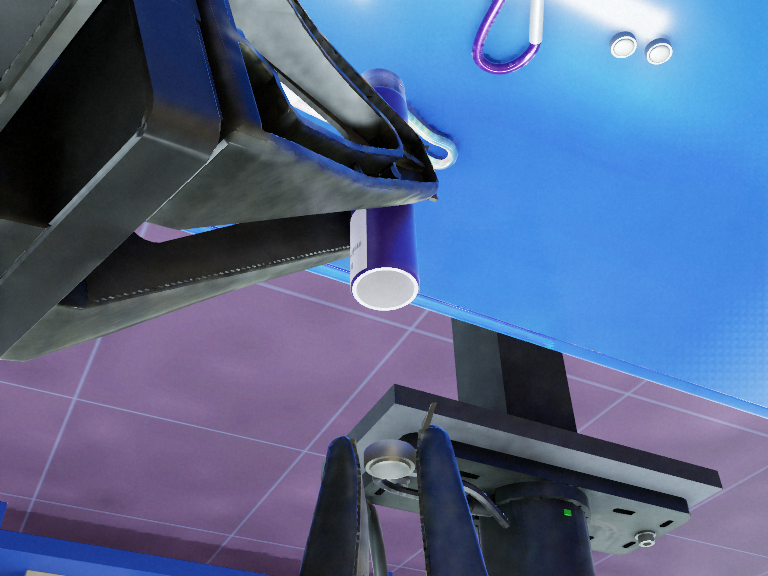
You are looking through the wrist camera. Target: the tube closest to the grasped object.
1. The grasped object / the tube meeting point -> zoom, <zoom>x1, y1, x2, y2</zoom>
<zoom>210, 200, 530, 520</zoom>
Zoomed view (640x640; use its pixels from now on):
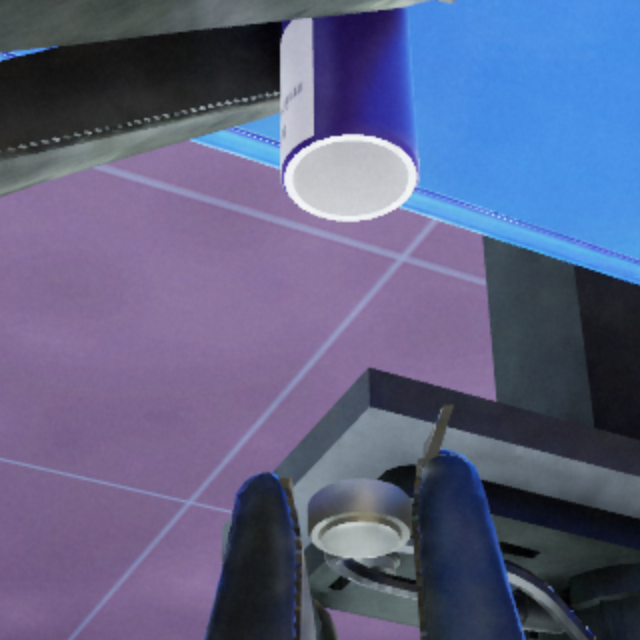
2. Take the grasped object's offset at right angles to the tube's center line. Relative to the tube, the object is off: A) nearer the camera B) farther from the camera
B
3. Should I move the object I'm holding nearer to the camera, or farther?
I should move it nearer.
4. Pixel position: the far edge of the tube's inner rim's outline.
(351,215)
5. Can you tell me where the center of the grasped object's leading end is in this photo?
(359,502)
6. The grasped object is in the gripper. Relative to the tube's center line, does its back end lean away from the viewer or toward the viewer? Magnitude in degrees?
1° away
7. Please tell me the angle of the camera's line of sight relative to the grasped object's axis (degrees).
62
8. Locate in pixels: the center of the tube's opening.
(350,178)
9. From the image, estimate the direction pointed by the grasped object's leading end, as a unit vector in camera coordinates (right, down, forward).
[-0.02, -0.77, 0.64]
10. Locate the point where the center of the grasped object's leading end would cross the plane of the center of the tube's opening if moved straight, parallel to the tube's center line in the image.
(354,223)
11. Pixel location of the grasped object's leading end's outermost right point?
(412,501)
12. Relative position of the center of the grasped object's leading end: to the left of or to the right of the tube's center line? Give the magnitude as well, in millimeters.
0.2 mm right
